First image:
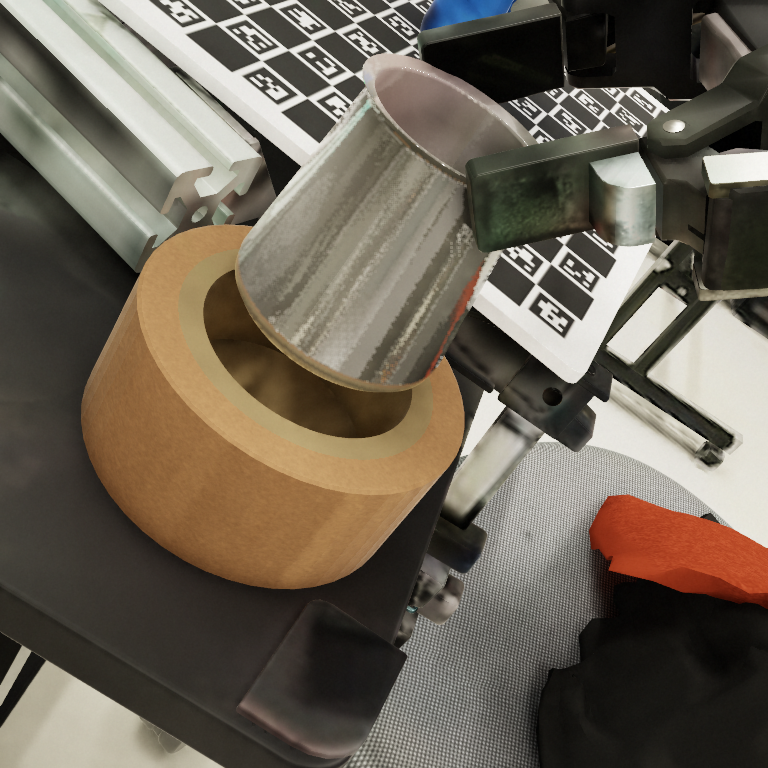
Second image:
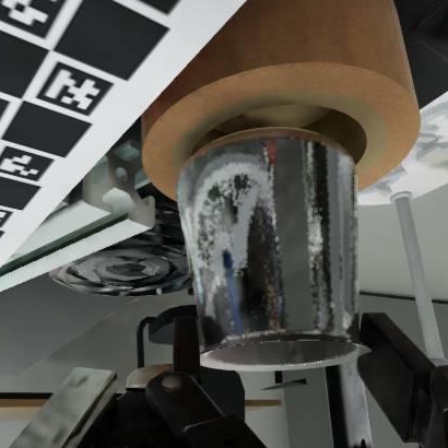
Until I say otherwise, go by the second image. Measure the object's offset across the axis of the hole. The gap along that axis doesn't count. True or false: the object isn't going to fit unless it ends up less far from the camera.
False

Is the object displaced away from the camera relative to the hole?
No

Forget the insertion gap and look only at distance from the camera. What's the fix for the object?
Move it away from the camera.

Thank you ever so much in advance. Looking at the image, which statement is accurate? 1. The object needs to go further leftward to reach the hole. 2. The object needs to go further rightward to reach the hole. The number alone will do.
2

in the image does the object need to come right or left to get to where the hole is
right

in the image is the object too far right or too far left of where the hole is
too far left
